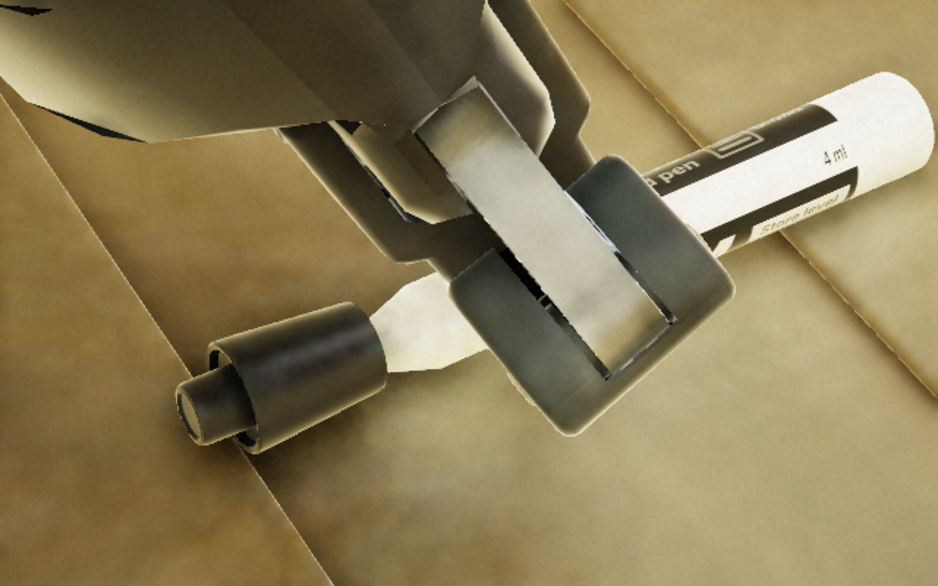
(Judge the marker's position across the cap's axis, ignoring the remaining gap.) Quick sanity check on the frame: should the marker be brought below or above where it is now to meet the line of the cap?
Above
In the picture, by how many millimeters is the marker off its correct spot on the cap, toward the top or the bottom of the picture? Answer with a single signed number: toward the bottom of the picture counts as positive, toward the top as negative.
+0.9 mm
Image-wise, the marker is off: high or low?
Low
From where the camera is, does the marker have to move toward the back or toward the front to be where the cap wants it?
front
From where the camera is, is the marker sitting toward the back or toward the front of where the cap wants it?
back
